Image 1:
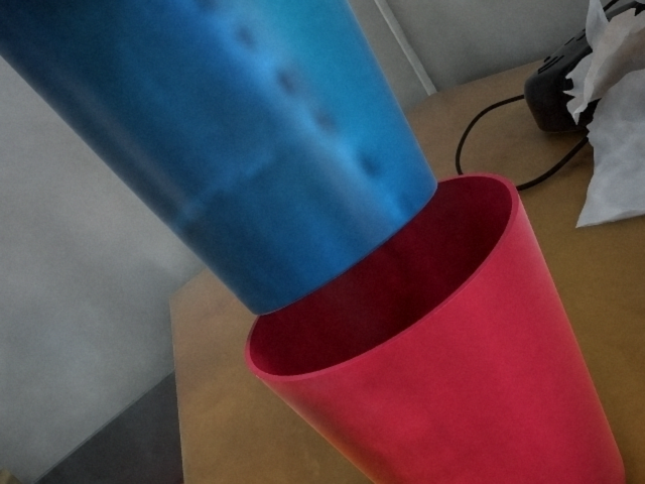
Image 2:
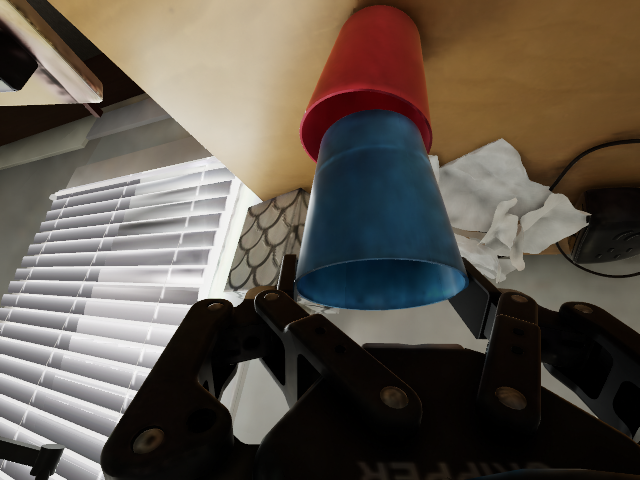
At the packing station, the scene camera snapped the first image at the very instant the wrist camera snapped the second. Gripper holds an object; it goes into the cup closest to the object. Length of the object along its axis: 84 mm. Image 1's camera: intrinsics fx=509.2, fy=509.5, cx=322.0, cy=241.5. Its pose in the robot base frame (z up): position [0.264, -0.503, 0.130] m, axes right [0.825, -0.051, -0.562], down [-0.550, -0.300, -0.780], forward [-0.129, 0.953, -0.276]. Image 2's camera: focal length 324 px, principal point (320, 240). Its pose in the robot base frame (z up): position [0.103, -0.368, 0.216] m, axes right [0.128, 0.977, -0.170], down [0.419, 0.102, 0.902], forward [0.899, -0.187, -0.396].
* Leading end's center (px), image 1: (343, 246)
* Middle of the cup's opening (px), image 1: (369, 264)
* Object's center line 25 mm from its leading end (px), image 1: (285, 165)
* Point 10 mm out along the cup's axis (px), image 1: (347, 232)
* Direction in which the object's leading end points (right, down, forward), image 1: [0.58, 0.81, 0.13]
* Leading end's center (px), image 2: (369, 148)
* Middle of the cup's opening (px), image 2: (363, 143)
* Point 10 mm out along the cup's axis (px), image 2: (361, 156)
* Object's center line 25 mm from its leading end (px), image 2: (371, 184)
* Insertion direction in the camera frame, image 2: [0.17, -0.90, 0.40]
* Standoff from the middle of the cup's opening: 6.2 mm
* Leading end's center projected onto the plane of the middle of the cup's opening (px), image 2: (371, 139)
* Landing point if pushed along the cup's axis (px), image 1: (356, 265)
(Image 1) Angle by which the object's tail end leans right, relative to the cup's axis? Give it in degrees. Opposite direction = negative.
0
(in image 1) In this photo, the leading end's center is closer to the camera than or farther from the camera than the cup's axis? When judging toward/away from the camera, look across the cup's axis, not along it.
Farther
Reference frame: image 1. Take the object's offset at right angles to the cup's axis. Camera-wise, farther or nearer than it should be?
Farther
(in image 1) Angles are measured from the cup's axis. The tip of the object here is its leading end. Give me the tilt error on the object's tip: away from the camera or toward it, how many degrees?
Toward the camera, 9°
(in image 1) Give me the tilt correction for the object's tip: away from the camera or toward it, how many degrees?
Away from the camera, 9°
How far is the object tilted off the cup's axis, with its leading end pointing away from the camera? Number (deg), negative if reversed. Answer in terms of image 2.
2
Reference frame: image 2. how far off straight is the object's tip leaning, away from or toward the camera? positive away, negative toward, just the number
+2°
